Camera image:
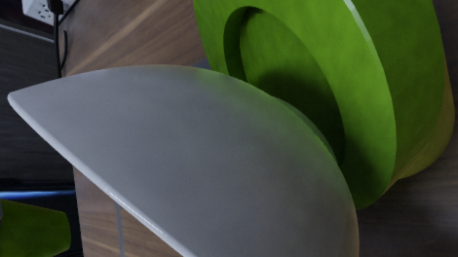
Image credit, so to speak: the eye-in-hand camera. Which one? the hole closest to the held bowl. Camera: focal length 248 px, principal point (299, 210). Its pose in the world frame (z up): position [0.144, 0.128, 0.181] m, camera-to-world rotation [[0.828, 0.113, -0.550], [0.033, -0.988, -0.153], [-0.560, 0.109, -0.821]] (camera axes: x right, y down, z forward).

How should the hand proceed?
Swing the held bowl's back end 8 degrees toward the top of the picture and 3 degrees away from the viewer, pivoting on its leading end. Move the held bowl 17.4 mm toward the top of the picture and 3.0 mm toward the viewer. Then push it straight in.
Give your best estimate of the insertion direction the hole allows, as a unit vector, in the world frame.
[0.35, 0.60, -0.72]
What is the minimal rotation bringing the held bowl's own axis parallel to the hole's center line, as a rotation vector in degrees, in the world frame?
[-6, -3, -5]
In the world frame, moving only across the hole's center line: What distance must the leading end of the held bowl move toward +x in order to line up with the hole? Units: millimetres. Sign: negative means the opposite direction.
-4.4
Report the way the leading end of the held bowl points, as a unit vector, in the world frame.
[0.26, 0.70, -0.67]
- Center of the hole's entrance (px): (279, 110)
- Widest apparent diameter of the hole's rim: 193 px
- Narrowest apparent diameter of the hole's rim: 87 px
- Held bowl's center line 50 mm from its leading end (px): (222, 219)
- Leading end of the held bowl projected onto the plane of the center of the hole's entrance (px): (297, 142)
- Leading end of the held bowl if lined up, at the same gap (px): (272, 115)
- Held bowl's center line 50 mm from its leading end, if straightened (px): (211, 208)
